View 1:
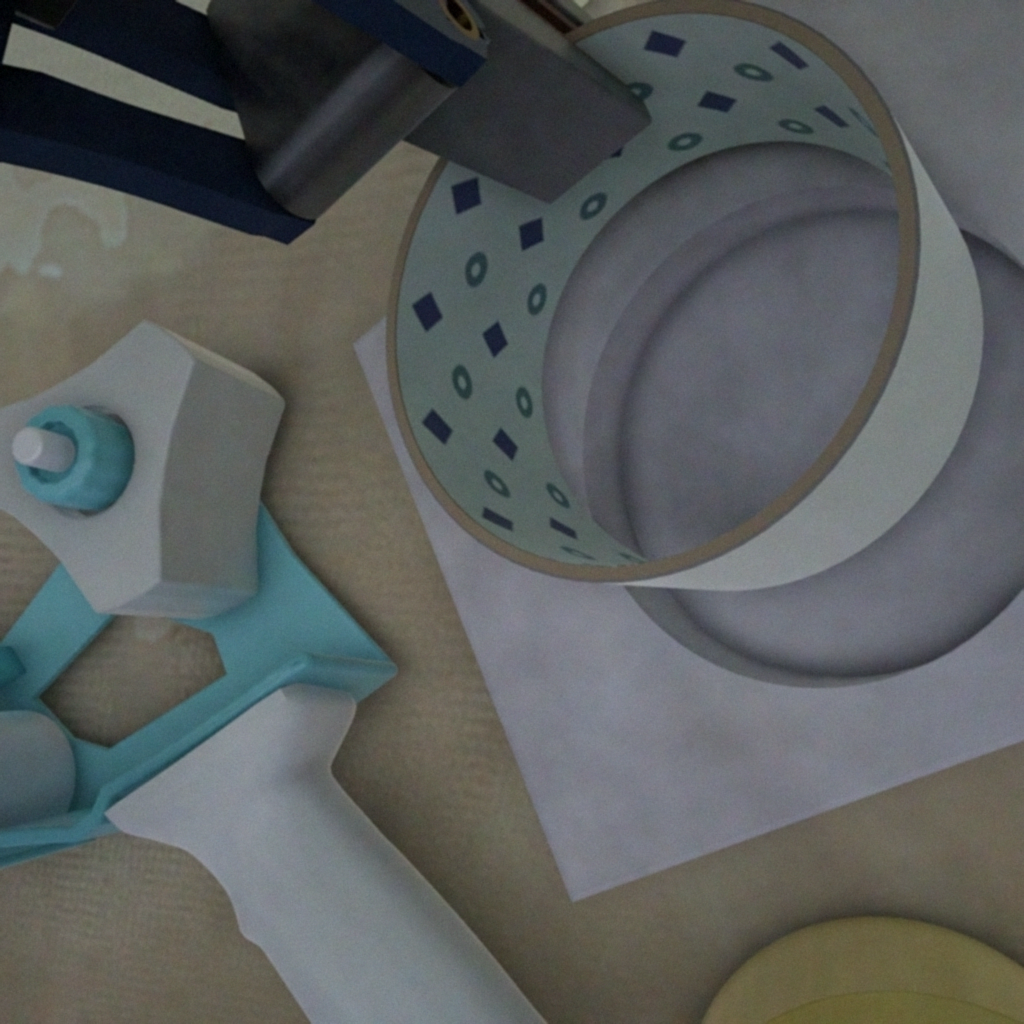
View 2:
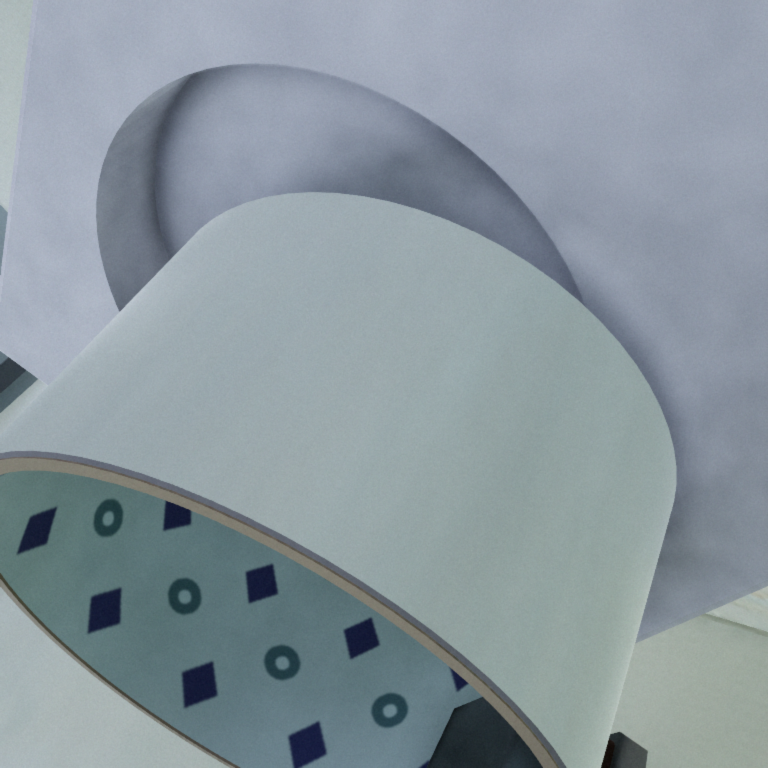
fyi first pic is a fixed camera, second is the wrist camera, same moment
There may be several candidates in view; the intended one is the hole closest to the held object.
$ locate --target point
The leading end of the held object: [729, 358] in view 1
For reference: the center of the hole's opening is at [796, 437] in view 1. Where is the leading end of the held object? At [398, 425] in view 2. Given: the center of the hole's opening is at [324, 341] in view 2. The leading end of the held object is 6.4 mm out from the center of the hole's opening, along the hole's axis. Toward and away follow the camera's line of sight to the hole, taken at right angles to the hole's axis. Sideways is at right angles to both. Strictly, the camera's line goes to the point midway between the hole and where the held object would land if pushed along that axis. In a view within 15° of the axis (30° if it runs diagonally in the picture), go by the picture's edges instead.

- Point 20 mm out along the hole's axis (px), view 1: [751, 427]
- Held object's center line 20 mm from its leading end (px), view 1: [681, 331]
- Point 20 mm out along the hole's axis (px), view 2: [256, 424]
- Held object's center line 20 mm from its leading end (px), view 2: [338, 529]
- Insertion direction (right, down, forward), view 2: [0.43, -0.62, 0.65]
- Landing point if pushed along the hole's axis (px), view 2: [415, 398]
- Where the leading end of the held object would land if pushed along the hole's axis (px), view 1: [743, 363]

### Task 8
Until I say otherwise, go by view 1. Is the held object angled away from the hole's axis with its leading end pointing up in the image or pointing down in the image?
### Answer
Down

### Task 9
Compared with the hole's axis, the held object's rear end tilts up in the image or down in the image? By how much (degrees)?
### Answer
4° up

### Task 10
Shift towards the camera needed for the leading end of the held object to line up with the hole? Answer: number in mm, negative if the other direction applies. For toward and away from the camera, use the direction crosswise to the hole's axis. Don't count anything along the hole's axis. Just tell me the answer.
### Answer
13.6

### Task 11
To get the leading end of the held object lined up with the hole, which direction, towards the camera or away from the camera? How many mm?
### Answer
13.6 mm towards

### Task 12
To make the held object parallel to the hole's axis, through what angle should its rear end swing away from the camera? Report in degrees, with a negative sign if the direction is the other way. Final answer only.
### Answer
0
